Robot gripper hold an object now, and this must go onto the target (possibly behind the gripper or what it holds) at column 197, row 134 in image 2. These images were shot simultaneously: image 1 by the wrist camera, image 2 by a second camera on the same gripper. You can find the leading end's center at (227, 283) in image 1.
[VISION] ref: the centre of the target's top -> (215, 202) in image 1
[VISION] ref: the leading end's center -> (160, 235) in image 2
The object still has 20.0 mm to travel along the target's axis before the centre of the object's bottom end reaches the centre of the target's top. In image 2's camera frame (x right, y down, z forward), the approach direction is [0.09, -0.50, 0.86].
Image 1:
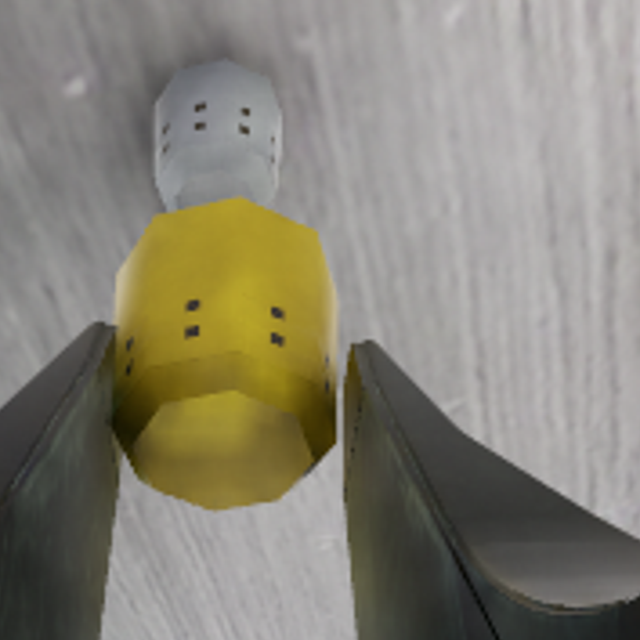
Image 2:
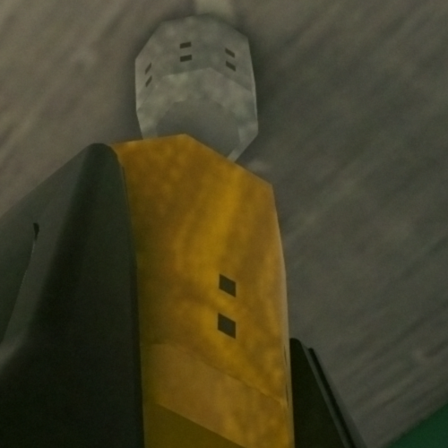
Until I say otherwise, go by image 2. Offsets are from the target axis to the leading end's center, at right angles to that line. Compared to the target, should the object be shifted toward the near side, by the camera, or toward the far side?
Toward the near side, 1.1 mm.
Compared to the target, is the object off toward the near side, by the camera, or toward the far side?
Toward the far side, 1.1 mm.
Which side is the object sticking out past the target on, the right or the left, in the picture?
left
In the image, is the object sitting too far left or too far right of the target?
Left
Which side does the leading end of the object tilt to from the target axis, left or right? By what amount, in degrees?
Right, 3°
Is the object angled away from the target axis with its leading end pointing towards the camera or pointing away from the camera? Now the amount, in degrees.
Towards, 3°
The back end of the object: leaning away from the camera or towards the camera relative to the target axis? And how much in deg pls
Away, 3°
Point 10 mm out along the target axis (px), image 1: (213, 252)
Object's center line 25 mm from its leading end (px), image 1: (223, 433)
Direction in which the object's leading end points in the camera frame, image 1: [-0.03, -0.63, 0.77]
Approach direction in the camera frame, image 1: [-0.03, -0.68, 0.73]
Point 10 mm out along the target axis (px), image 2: (199, 176)
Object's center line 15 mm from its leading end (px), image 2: (148, 345)
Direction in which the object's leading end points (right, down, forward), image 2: [0.13, -0.54, 0.83]
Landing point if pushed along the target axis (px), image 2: (163, 142)
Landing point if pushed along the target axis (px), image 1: (229, 178)
